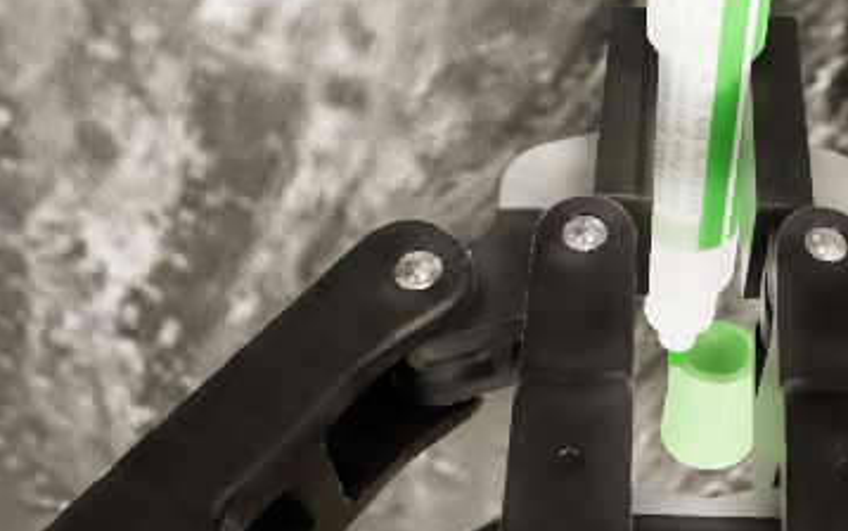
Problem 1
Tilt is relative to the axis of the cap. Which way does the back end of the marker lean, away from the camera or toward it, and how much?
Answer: Toward the camera, 4.9 degrees.

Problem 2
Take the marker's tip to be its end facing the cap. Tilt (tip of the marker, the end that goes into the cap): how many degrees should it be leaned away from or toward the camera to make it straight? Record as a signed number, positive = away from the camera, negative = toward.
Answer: -4.9°

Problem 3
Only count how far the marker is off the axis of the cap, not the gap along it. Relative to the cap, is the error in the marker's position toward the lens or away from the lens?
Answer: Toward the lens

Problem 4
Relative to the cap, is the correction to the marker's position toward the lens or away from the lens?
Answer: Away from the lens

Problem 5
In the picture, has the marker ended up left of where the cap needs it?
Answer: Yes

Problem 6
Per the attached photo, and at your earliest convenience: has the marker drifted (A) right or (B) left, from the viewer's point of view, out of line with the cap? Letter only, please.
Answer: B
